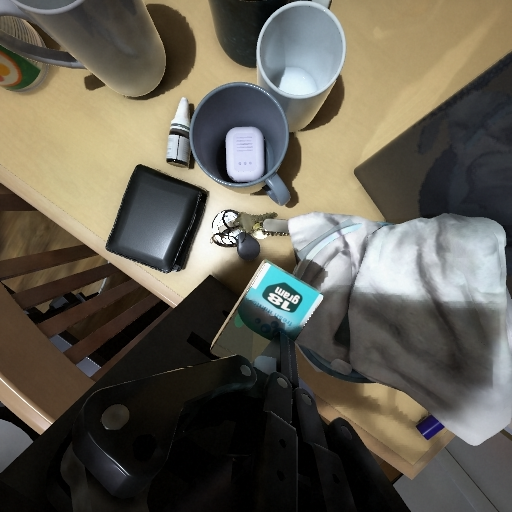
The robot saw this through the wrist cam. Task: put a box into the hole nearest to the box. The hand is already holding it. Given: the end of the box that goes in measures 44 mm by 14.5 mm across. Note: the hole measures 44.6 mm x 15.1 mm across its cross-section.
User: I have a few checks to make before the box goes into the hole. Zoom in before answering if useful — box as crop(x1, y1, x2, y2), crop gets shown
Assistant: crop(110, 230, 360, 480)
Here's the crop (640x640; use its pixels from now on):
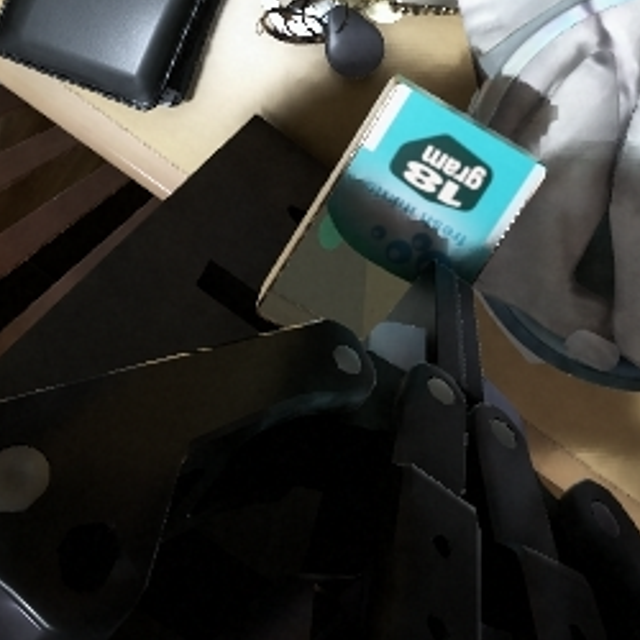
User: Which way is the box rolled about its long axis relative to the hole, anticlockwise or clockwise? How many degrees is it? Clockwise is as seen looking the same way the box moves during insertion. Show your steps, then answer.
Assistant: Across its leading end, its midline runs from (257, 298) to (398, 378)
Matched to the hole, that would run from (256, 298) to (398, 378)
So it's rolled about 0°
Final answer: 0 deg
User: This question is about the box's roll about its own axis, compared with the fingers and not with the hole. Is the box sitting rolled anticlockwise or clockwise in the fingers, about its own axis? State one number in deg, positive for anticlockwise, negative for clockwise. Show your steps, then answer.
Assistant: Across its leading end, its midline runs from (257, 298) to (398, 378)
Square in the fingers, that would run from (256, 299) to (398, 377)
So it's rolled about 1° clockwise
Final answer: -1
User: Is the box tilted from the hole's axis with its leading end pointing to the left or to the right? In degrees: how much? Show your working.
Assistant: Leading end at (328, 338)
50 mm back along its center line: (427, 179)
If it were straight, that would be at (448, 193)
The difference has a component of 25.5 px to the left
At about 4.03 px/mm, that's 25.5 / 4.03 = 6.3 mm
Its tail end leans asin(6.3 / 50) = 7° that way, so its leading end points to the right
Final answer: right, 7 deg
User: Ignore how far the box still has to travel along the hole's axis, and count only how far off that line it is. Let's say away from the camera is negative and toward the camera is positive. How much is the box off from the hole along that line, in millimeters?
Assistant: +5.1 mm
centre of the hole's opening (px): (267, 318)
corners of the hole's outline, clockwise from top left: (210, 258), (333, 348), (329, 382), (193, 284)
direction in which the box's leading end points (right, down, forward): [-0.51, 0.85, 0.10]
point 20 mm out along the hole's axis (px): (311, 264)
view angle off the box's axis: 62 deg
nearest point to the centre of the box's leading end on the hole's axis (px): (290, 290)
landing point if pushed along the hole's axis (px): (304, 367)
